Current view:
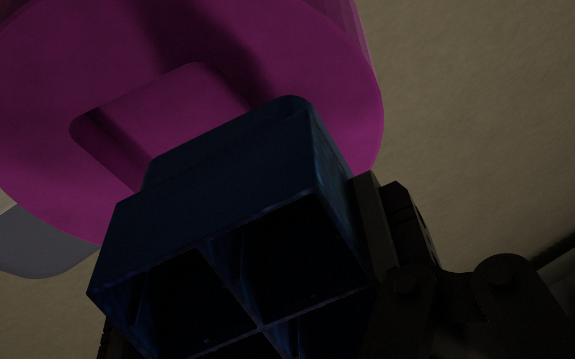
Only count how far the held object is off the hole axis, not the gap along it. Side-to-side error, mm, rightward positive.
26.8 mm

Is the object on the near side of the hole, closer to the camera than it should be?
Yes

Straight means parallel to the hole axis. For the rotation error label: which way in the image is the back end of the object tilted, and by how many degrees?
Left, 3°

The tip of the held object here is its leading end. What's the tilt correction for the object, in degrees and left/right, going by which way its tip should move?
3° left

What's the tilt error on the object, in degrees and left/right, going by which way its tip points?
3° right

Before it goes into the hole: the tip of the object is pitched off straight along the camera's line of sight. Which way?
Away from the lens

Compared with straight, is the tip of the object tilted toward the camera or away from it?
The tip is tilted 15° away from the camera.

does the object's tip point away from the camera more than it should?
yes
